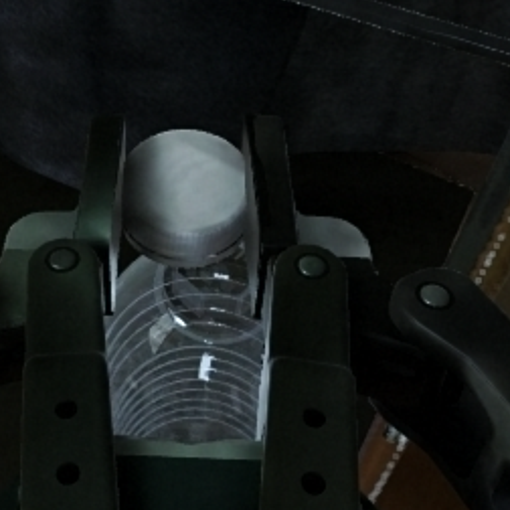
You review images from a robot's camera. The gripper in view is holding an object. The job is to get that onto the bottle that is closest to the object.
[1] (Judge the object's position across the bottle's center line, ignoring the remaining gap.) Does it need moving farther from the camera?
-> No.
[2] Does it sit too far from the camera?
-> Yes.
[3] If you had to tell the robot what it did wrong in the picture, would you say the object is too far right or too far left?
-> I'd say it's too far left.
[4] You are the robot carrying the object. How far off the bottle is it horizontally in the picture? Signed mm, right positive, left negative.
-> -8 mm
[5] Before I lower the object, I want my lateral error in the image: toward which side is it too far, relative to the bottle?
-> The left.
